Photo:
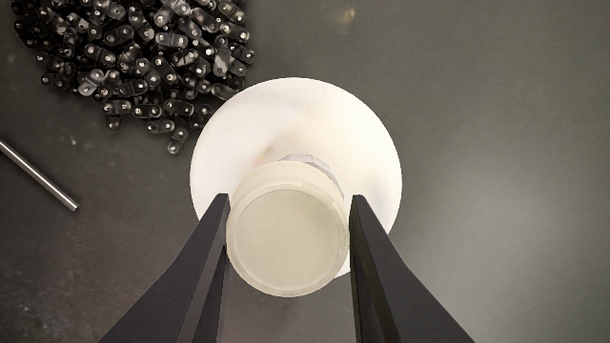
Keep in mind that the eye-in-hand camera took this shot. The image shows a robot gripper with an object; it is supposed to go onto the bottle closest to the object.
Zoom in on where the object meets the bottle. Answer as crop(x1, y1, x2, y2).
crop(180, 90, 410, 320)
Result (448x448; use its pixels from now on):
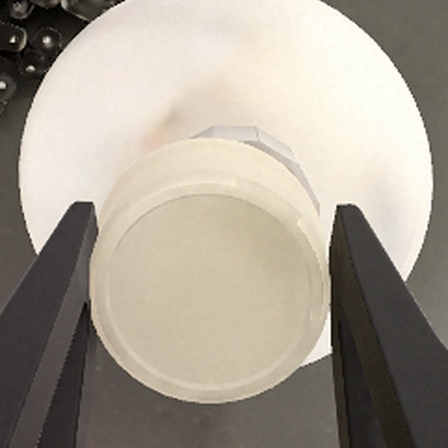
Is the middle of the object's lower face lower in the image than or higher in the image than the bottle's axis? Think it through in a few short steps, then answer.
Leading end at (210, 246), bottle at (233, 224)
Gap along the axis ≈ 5.4 mm
Pushed straight on, it lands at (211, 238)
Its miss has a component of 13.9 px down in the image
Scale that way ≈ 5.26 px/mm
Offset = 13.9 / 5.26 = 2.6 mm
Answer: lower
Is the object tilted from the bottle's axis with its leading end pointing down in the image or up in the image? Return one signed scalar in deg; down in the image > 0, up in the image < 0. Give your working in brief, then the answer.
Leading end at (210, 246)
20 mm back along its center line: (209, 283)
If it were straight, that would be at (208, 280)
The difference has a component of 2.4 px down in the image
At about 6.19 px/mm, that's 2.4 / 6.19 = 0.4 mm
Its back end leans asin(0.4 / 20) = 1° that way, so its leading end points up in the image
Answer: -1
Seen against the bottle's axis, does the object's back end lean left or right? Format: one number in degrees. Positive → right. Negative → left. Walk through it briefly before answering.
Leading end at (210, 246)
20 mm back along its center line: (209, 283)
If it were straight, that would be at (208, 280)
The difference has a component of 0.5 px right
At about 6.47 px/mm, that's 0.5 / 6.47 = 0.1 mm
Its back end leans asin(0.1 / 20) = 0° that way
Answer: 0
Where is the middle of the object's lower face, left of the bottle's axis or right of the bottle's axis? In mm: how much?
4.2 mm left
